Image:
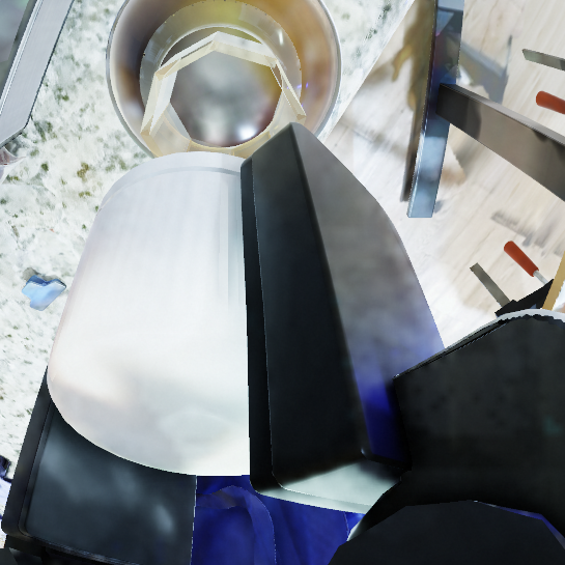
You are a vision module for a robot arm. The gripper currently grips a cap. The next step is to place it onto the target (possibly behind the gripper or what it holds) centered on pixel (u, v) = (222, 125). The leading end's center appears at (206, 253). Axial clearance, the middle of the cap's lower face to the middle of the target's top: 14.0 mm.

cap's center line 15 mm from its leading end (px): (196, 342)
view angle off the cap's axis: 41°
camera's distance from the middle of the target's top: 6.7 cm
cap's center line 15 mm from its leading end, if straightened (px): (198, 328)
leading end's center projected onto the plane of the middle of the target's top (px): (211, 207)

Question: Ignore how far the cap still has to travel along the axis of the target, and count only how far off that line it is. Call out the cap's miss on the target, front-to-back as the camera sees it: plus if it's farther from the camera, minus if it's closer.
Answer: +13.7 mm

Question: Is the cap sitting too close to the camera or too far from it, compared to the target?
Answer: Too far

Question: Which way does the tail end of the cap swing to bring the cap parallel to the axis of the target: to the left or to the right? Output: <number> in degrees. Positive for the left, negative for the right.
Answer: 0

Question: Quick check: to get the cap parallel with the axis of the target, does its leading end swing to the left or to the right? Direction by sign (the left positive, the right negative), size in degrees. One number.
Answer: 0

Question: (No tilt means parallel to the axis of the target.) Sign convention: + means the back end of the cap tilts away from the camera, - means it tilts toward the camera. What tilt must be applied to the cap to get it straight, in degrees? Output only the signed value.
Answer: -9

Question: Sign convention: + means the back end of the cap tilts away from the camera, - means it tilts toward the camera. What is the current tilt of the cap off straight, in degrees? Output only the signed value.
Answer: +9
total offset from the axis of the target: 13.7 mm
